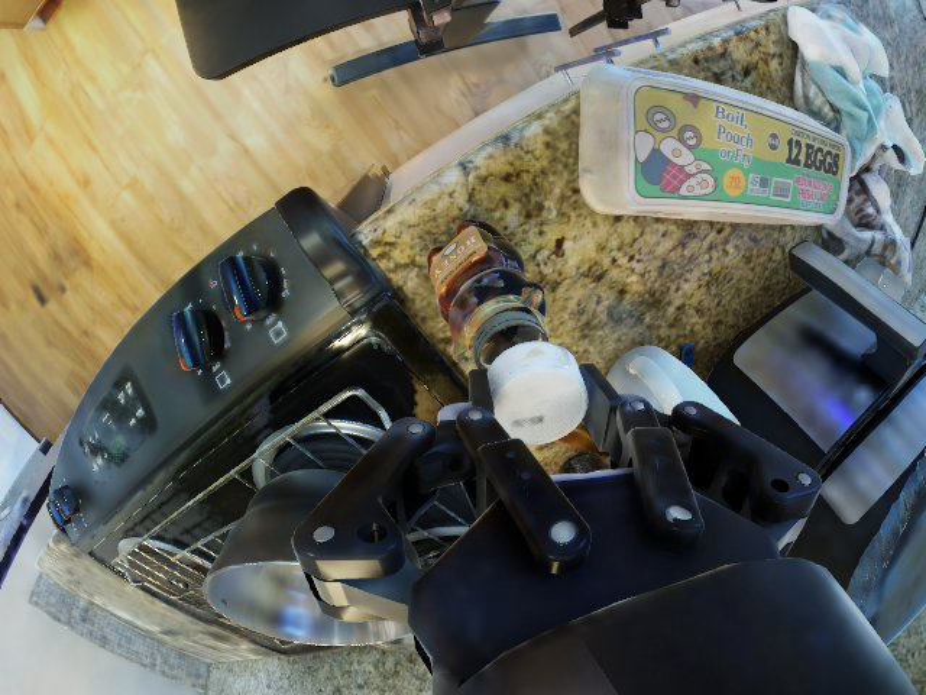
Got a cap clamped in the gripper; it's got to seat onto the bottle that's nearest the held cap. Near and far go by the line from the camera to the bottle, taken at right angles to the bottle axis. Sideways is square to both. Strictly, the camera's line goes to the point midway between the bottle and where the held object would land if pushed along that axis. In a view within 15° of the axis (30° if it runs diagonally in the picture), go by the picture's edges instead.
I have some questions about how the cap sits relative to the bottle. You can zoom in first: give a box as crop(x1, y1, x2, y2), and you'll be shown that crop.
crop(420, 250, 610, 440)
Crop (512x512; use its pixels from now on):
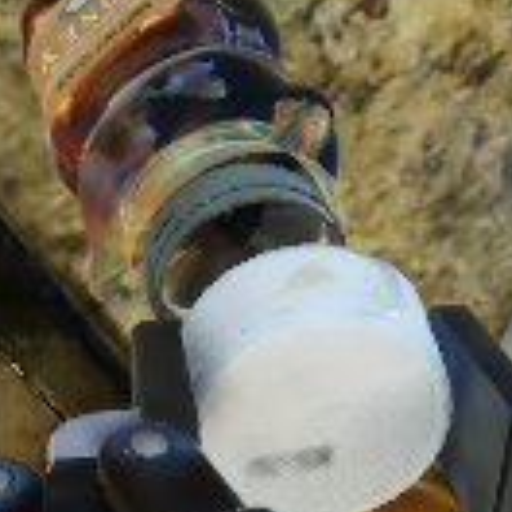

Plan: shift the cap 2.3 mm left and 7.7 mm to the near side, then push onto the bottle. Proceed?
No. Swing the cap's back end 7 degrees right, pivoting on its leading end. Then make that move, and slide it straight on.
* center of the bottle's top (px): (255, 287)
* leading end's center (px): (302, 353)
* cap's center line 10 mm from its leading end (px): (313, 393)
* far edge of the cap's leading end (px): (341, 438)
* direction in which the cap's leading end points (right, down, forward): [-0.02, -0.54, 0.84]
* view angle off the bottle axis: 36 degrees
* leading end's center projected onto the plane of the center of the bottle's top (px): (284, 315)
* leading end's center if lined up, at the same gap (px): (273, 325)
